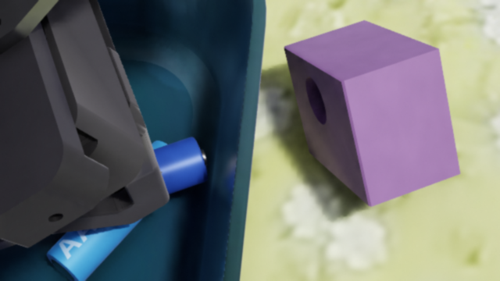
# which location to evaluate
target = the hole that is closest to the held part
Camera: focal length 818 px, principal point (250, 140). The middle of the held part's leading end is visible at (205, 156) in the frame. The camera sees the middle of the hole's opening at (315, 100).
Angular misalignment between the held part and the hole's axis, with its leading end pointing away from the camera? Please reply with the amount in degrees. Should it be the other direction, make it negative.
+0.4
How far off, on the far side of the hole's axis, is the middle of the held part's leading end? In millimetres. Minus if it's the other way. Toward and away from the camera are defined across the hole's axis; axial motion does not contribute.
+5.7
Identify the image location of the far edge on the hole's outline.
(309, 102)
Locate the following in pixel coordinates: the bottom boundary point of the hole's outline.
(324, 124)
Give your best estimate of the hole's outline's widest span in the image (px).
51
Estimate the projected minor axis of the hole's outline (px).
13
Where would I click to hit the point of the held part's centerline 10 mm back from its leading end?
(173, 167)
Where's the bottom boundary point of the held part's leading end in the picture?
(212, 177)
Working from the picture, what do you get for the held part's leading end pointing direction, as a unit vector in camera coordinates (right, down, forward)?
[0.93, -0.32, 0.18]
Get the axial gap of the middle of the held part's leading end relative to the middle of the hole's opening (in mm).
35.8
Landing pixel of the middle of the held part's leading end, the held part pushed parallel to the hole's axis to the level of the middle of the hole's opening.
(316, 118)
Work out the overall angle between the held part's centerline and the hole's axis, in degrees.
0.4
